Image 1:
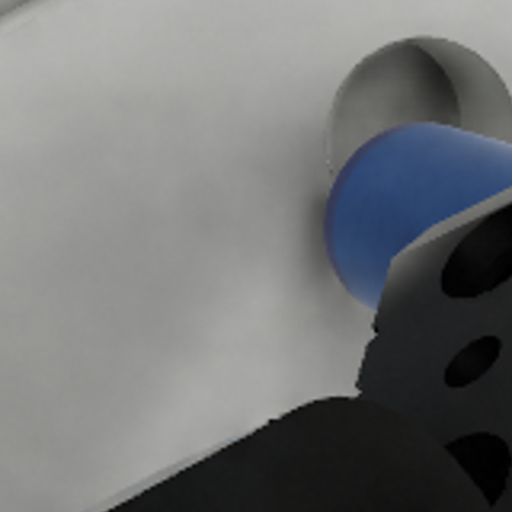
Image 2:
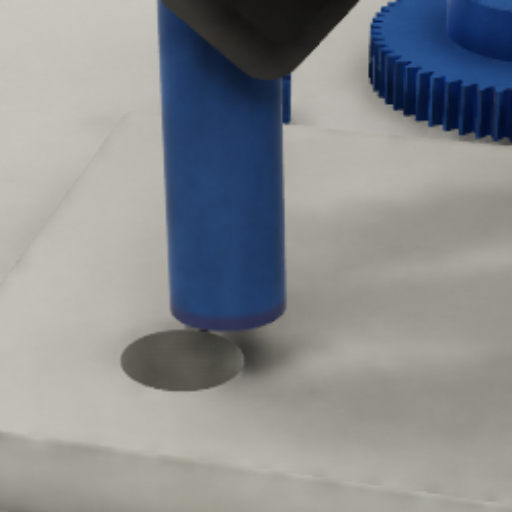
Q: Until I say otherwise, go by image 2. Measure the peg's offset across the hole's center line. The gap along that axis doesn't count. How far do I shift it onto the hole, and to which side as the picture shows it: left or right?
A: 6 mm to the left

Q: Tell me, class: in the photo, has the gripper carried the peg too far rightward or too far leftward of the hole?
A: It has carried it too far rightward.

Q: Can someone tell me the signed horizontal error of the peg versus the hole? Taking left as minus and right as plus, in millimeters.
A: +6 mm

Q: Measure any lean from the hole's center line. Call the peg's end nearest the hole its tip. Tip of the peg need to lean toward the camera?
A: No

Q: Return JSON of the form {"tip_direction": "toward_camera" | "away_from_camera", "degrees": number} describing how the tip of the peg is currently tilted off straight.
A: {"tip_direction": "toward_camera", "degrees": 6}

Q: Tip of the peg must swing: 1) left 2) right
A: 1

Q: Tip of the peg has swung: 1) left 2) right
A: 2

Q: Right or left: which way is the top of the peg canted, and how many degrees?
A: Left, 2 degrees

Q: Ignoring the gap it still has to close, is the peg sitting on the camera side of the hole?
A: No
